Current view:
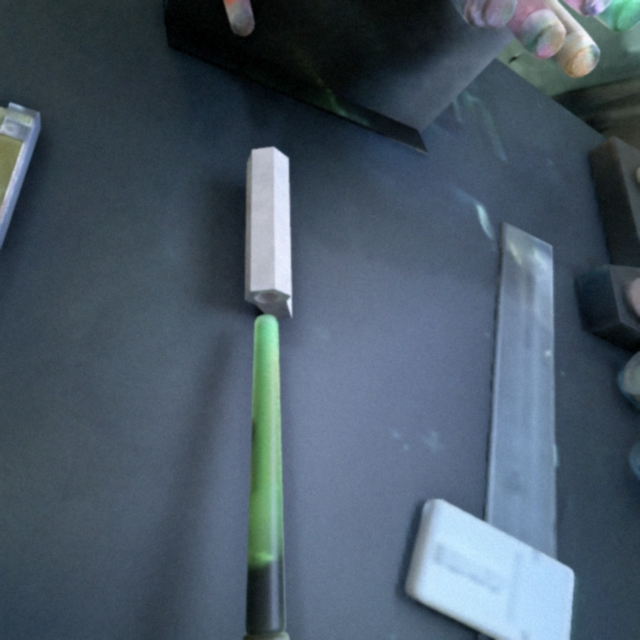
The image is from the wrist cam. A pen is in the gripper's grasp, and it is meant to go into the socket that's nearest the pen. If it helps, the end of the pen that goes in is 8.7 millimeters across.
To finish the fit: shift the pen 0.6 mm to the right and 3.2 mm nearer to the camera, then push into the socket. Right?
No. Swing the pen's tail end 10 degrees further from the camera, pivoting on its leading end. Then make that move, and push it straight in.
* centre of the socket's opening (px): (268, 298)
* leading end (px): (266, 318)
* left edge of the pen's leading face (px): (255, 318)
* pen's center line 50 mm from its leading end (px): (265, 464)
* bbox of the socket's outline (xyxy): [254, 292, 281, 303]
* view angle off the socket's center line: 67 degrees
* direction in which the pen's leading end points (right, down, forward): [-0.06, -0.86, 0.51]
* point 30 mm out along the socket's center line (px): (268, 383)
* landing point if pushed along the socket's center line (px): (266, 301)
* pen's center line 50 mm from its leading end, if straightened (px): (266, 469)
